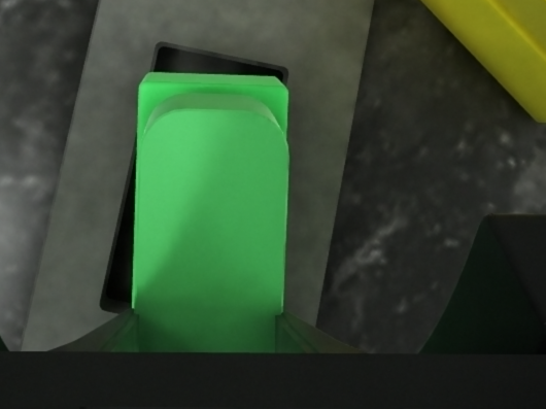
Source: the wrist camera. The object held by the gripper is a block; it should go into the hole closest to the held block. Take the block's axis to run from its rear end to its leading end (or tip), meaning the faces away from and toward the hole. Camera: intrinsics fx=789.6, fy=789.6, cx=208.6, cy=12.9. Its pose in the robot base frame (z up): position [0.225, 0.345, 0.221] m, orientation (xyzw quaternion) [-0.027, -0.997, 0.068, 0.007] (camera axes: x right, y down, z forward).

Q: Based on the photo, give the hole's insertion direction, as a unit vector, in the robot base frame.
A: [0.00, 0.00, -1.00]

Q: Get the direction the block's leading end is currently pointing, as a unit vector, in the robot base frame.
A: [-0.01, -0.18, -0.98]

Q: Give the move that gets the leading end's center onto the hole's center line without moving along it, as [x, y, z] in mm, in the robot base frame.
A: [2.5, -4.6, 0.0]

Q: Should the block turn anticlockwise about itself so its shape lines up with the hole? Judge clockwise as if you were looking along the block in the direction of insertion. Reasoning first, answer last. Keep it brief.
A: Across its leading end, its midline runs from (140, 205) to (273, 209)
Matched to the hole, that would run from (142, 194) to (272, 220)
So it's rolled about 10° anticlockwise
Final answer: No

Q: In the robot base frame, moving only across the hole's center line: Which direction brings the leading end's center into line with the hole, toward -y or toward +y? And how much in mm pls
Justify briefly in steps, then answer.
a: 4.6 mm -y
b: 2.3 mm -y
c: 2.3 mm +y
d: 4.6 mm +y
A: Move to the right ≈ -2.7 mm, along [-1.00, 0.05, 0.00]
Move toward the bottom of the picture ≈ -4.5 mm, along [0.05, 1.00, 0.00]
y: -2.7 × 0.05 + -4.5 × 1.0 = -4.6 mm
Final answer: a

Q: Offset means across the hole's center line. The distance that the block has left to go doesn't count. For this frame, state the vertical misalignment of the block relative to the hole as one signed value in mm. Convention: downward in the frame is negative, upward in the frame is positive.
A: -4.5 mm

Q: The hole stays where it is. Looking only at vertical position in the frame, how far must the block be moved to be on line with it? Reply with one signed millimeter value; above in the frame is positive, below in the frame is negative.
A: +4.5 mm

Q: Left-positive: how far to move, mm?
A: 2.7 mm

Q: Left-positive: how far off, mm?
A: -2.7 mm

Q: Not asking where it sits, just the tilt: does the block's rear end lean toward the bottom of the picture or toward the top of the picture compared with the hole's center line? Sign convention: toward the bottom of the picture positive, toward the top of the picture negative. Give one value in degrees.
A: 11

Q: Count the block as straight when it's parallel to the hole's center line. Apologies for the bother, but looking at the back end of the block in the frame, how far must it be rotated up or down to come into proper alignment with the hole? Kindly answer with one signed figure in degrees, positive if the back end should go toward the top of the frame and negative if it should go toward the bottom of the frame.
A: +11°

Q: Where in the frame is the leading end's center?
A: (207, 207)

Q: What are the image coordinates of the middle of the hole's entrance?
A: (196, 186)

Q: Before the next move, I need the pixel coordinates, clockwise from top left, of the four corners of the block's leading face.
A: (145, 71), (279, 76), (268, 341), (136, 337)

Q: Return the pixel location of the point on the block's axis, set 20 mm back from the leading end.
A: (208, 235)

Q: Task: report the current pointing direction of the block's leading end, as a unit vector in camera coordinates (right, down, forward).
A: [-0.02, -0.05, 1.00]

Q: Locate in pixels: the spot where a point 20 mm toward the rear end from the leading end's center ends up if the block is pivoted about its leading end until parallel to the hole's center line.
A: (208, 218)

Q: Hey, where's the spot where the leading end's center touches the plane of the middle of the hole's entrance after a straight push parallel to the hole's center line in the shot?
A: (207, 205)
